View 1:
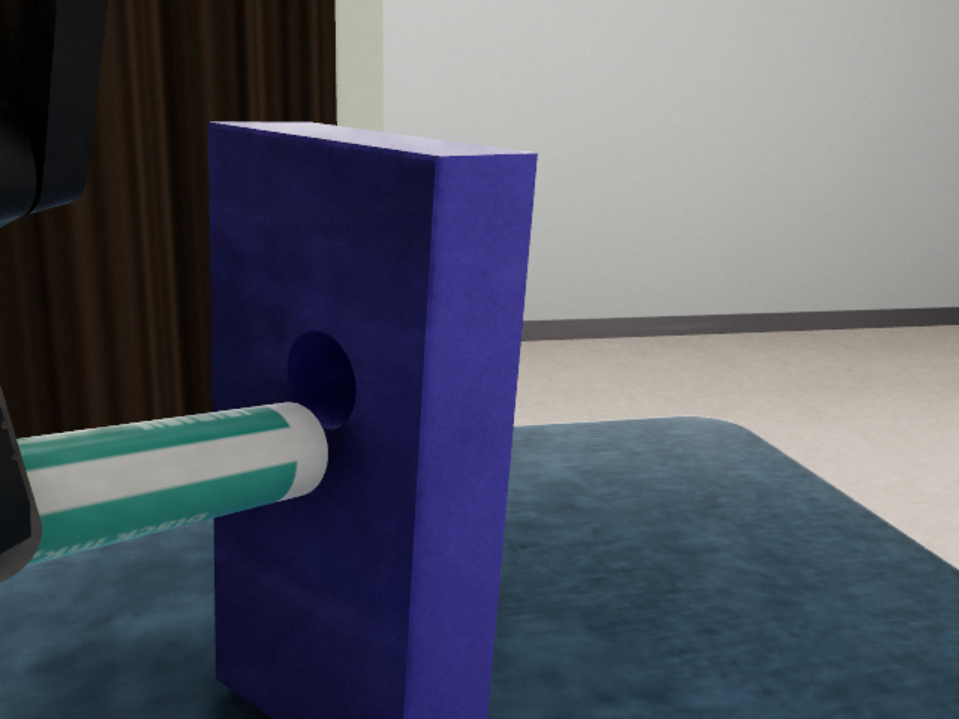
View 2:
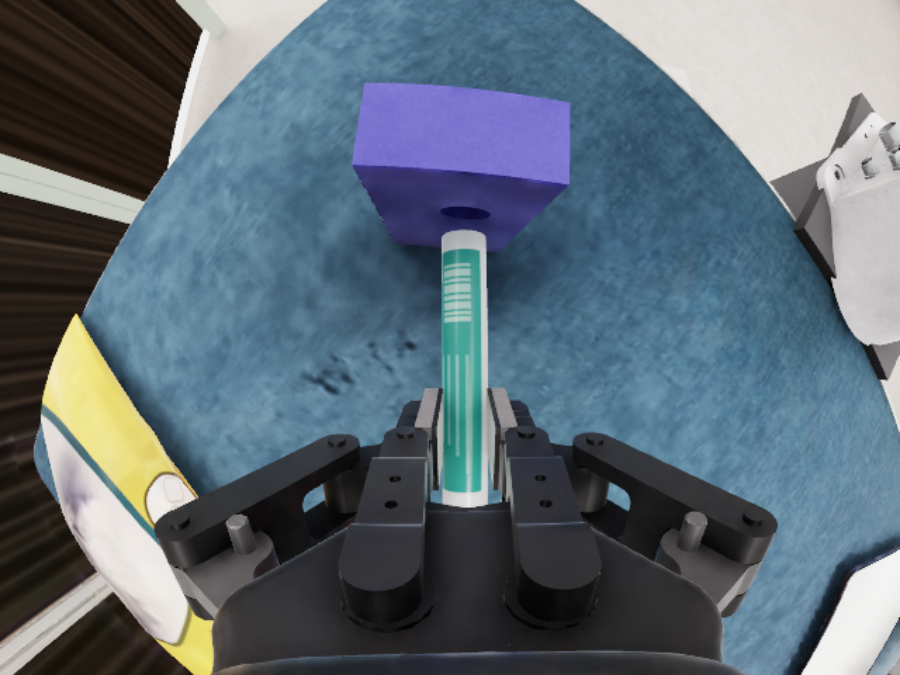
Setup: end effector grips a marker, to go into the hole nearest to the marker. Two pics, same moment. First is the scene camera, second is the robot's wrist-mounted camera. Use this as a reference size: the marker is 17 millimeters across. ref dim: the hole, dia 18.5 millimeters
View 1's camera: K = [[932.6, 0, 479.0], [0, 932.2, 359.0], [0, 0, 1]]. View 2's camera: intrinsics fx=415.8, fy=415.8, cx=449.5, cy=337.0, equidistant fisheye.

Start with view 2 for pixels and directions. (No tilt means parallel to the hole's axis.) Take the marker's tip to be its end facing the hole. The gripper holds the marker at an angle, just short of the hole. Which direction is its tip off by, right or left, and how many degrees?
Left, 5 degrees

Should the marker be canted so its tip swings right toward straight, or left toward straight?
Right

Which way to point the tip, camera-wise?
Toward the camera.

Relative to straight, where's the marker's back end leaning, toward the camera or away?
It's leaning toward the camera.

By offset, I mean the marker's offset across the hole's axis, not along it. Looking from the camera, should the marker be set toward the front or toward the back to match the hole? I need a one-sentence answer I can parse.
It should be set toward the front.
